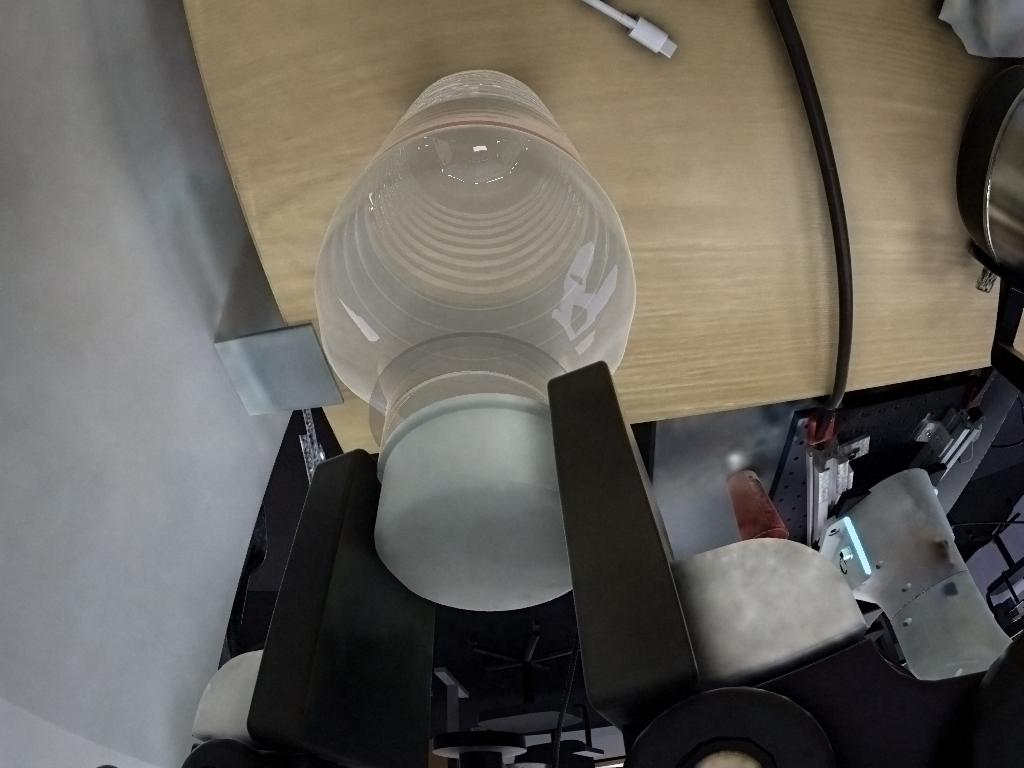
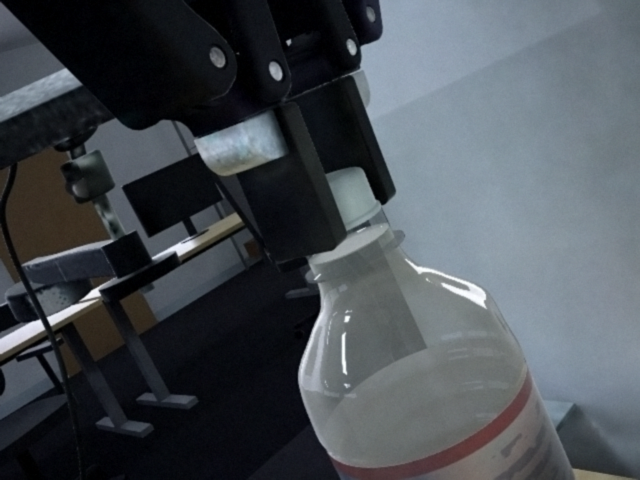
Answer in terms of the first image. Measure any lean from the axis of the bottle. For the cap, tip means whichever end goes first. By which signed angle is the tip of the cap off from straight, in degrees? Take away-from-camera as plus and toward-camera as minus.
+5°

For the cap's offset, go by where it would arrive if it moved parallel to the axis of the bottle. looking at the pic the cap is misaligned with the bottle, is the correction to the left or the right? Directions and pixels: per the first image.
to the left

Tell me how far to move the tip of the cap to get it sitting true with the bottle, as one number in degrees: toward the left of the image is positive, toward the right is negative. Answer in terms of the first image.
2°

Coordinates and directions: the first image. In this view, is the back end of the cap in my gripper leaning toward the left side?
Yes
